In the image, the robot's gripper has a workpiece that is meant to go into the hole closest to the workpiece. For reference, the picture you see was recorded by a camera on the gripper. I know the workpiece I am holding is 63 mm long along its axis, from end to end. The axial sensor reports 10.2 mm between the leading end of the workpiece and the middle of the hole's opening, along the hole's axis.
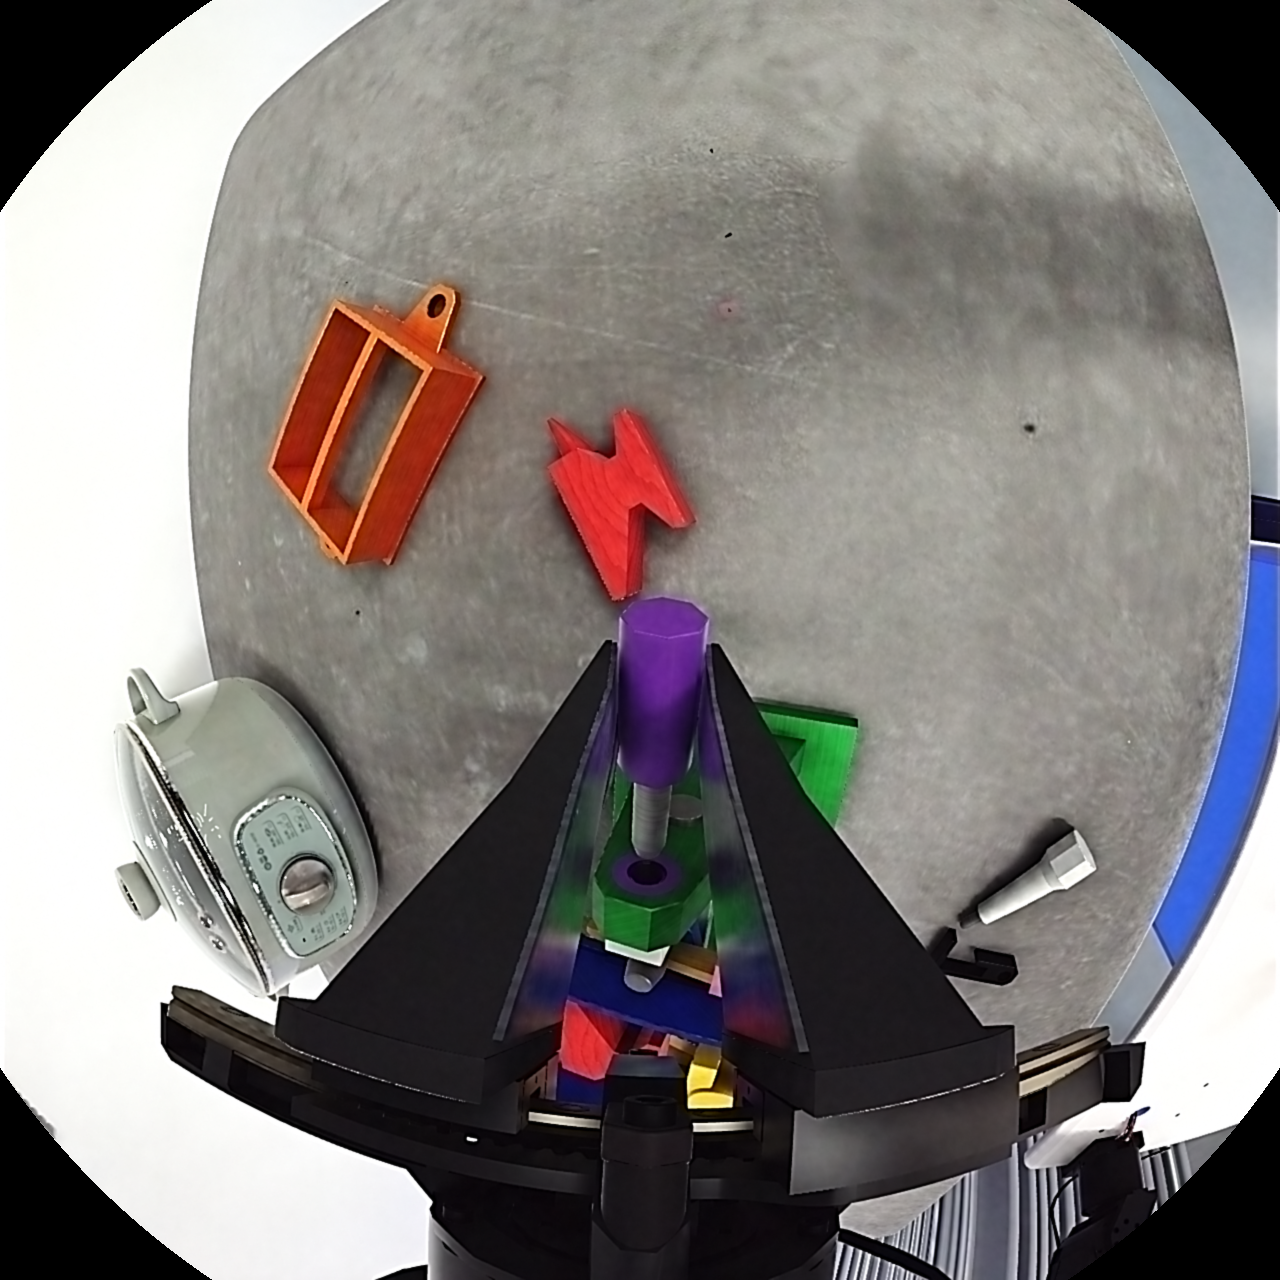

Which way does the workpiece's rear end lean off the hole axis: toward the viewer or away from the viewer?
toward
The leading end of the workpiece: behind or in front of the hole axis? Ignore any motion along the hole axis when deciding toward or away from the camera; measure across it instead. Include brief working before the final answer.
Leading end at (648, 850), hole at (647, 872)
Gap along the axis ≈ 10.2 mm
Pushed straight in, it lands at (646, 881)
Its miss has a component of 8.8 px toward the viewer
Scale that way ≈ 2.46 px/mm
Offset = 8.8 / 2.46 = 3.6 mm
Final answer: in front
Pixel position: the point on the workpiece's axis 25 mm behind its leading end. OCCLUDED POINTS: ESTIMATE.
(653, 778)
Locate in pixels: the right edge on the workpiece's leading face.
(661, 850)
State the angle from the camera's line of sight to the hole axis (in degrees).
51
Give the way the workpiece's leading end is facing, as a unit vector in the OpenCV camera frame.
[-0.04, 0.86, 0.50]
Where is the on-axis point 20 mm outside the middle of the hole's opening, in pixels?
(650, 808)
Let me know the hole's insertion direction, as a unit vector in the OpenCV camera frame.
[-0.04, 0.97, 0.25]
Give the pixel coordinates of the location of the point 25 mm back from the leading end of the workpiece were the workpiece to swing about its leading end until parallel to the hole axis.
(653, 759)
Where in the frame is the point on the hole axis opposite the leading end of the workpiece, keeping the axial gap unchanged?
(648, 841)
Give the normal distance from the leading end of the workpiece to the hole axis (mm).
3.6
